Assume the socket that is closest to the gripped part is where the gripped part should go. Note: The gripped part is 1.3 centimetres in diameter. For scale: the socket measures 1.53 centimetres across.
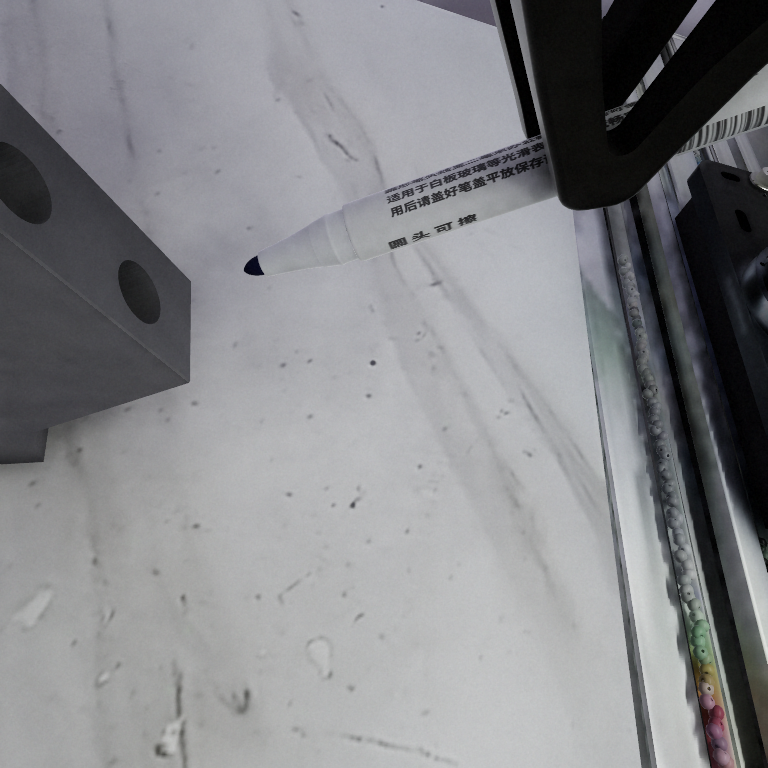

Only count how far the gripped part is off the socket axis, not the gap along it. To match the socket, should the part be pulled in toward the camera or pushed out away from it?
Pulled in
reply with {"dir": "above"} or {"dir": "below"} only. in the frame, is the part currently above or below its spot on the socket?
{"dir": "below"}
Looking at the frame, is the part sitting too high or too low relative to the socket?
Too low
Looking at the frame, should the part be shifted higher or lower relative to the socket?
Higher
